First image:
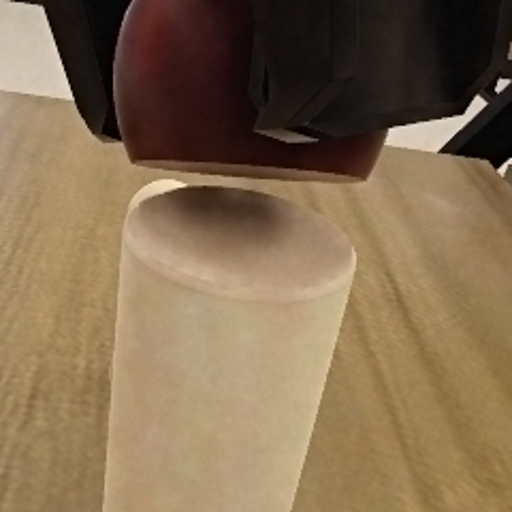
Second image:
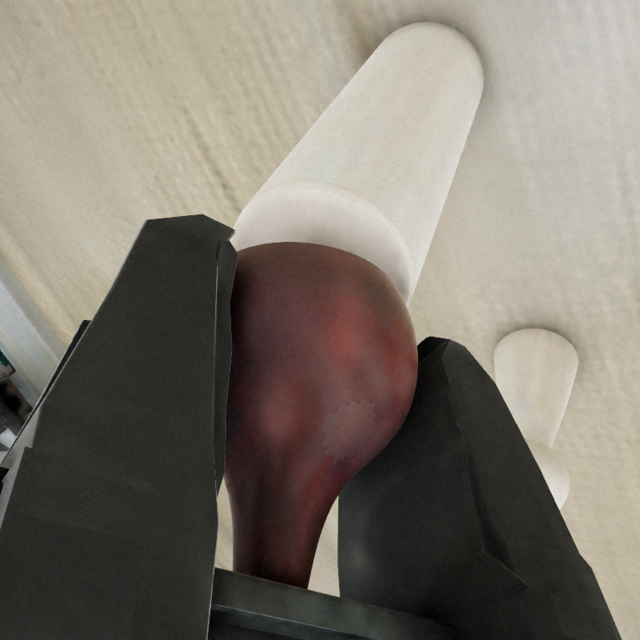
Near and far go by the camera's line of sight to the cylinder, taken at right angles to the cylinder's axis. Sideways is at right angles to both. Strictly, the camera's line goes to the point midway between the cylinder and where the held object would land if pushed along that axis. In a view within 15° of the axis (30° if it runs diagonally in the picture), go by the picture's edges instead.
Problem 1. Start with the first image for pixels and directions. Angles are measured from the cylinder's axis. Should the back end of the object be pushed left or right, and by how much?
Right, 6°

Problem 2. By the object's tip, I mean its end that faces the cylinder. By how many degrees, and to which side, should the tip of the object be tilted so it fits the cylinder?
6° to the left

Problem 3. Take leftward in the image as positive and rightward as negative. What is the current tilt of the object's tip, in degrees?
-6°

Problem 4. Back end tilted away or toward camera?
away

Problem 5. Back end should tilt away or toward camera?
toward
